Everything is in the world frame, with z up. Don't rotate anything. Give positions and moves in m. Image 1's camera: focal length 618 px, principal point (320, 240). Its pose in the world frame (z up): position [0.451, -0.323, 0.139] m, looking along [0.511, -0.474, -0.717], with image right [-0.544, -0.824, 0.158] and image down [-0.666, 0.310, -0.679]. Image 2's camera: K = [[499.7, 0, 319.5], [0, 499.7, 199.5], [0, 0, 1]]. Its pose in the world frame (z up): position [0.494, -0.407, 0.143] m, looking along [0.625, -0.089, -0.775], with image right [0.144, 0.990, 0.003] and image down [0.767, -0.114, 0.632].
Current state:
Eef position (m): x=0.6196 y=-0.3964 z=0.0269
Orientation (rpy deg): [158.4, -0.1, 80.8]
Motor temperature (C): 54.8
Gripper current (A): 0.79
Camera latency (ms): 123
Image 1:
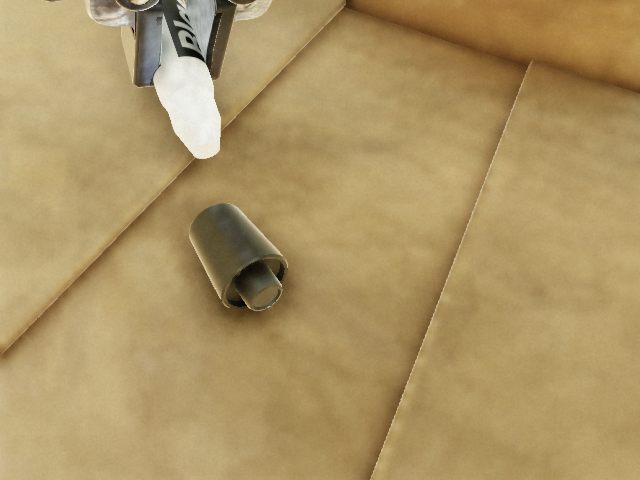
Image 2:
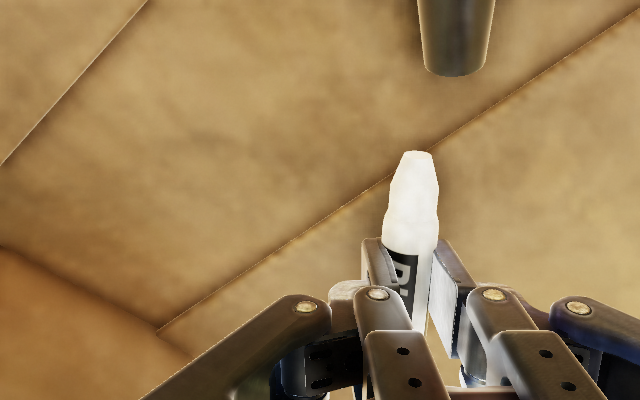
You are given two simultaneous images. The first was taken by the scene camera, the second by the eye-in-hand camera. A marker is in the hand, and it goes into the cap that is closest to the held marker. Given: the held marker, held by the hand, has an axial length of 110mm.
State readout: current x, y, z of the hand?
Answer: x=0.6196 y=-0.3964 z=0.0269

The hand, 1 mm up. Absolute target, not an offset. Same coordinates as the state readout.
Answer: x=0.6196 y=-0.3964 z=0.0279

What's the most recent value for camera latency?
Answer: 123 ms

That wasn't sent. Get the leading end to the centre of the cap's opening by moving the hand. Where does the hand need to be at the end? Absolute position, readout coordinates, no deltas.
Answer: x=0.5934 y=-0.3859 z=0.0246
